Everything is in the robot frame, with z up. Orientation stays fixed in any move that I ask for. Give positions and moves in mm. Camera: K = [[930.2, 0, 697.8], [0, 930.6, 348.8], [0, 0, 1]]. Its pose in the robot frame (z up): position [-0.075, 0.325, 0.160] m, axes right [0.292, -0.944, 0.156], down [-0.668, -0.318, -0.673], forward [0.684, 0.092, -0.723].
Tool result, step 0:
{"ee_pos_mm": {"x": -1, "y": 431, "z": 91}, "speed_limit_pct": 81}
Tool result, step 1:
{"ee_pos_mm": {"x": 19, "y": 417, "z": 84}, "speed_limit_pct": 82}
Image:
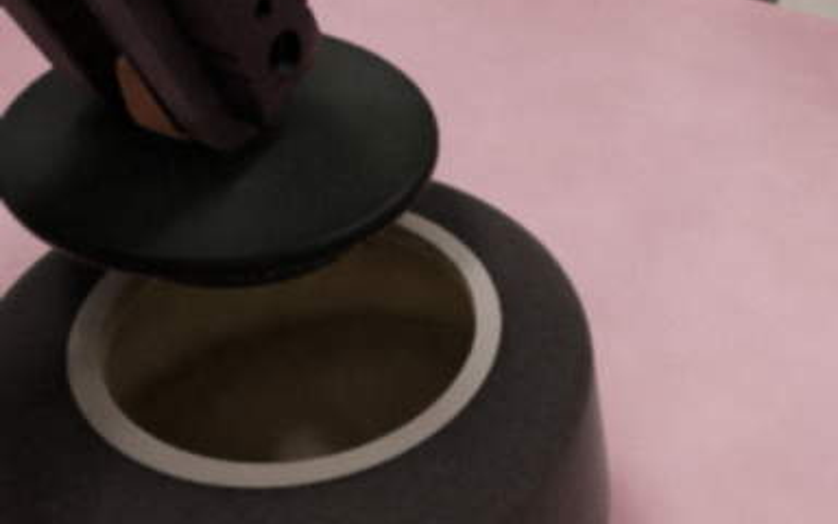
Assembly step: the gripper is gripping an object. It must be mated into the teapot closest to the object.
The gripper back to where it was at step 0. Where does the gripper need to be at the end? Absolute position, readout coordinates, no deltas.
{"x": -1, "y": 431, "z": 91}
